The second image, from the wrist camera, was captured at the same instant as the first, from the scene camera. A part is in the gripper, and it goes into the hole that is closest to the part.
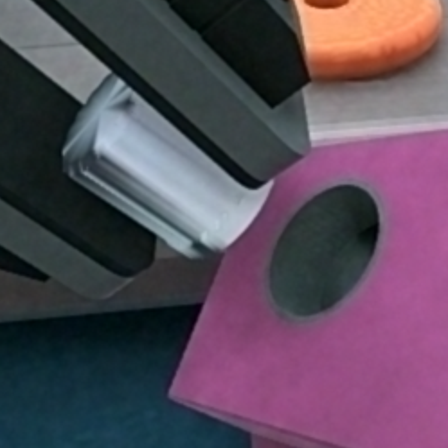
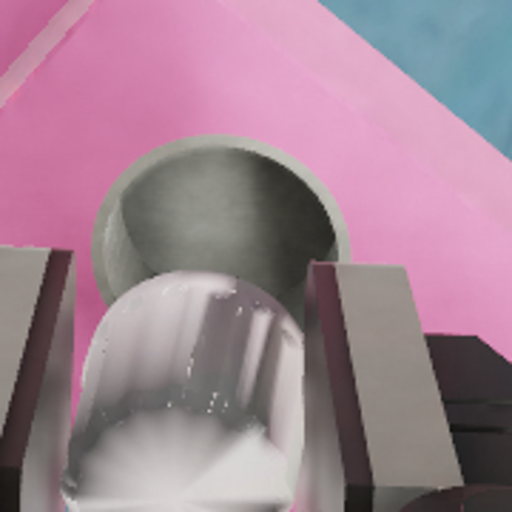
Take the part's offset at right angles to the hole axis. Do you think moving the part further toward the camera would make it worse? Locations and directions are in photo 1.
Yes
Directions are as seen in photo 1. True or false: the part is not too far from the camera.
True
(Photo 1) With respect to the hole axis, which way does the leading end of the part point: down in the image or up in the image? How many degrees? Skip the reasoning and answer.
Down, 1°
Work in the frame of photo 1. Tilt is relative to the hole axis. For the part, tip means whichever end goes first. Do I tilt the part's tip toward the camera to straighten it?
No.
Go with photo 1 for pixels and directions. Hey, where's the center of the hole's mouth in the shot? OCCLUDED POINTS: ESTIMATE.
(321, 248)
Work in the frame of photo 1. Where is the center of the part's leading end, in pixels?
(226, 195)
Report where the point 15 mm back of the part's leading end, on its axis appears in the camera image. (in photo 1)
(123, 125)
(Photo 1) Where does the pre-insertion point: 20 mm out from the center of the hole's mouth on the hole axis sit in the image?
(208, 174)
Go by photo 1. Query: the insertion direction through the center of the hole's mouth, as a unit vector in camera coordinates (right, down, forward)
[0.69, 0.47, 0.55]
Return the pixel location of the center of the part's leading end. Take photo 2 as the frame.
(200, 377)
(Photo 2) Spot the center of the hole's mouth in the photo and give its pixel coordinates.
(220, 256)
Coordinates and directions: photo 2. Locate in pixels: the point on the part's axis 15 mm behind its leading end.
(179, 477)
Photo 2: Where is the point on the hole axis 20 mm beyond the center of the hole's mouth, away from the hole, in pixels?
(198, 376)
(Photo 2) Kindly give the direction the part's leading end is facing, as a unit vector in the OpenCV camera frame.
[0.09, -0.20, 0.98]
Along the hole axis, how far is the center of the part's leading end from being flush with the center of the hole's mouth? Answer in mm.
17.3 mm
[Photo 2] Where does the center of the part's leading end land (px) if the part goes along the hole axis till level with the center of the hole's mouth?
(219, 273)
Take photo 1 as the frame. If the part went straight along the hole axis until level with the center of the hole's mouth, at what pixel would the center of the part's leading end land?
(323, 257)
